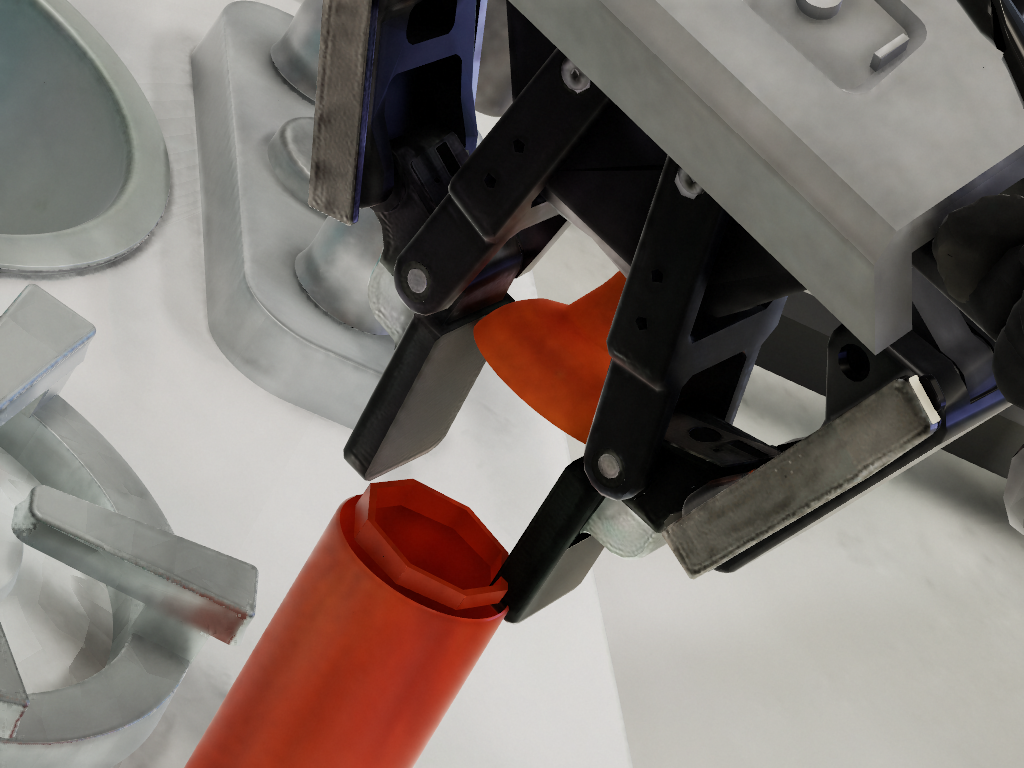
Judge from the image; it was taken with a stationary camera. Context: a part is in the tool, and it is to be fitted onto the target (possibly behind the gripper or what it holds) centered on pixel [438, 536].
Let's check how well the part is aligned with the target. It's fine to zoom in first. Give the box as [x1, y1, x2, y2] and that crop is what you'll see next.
[260, 160, 730, 630]
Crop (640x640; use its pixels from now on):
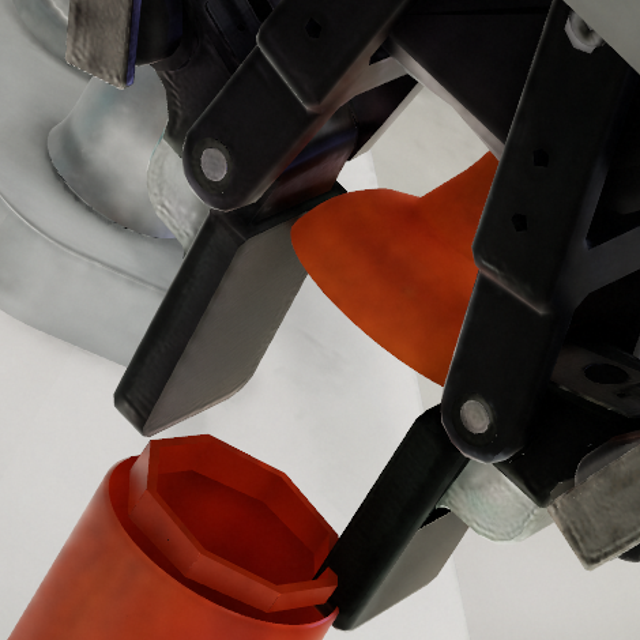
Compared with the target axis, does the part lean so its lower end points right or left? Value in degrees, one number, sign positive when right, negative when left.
-4
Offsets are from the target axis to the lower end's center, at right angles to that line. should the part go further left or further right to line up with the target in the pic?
further left
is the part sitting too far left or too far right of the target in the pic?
too far right
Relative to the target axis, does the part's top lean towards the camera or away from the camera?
away
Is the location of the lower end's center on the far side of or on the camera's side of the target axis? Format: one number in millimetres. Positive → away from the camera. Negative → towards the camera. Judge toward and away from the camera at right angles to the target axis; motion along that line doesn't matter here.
17
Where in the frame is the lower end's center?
(400, 314)
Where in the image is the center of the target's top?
(243, 512)
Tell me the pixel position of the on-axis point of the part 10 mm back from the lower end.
(448, 256)
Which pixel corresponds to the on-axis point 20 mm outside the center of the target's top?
(325, 396)
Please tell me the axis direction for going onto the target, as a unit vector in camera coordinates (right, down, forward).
[-0.51, 0.73, 0.44]
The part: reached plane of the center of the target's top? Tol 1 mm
no
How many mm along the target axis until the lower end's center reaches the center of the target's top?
27 mm
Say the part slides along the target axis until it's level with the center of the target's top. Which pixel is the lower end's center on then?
(291, 467)
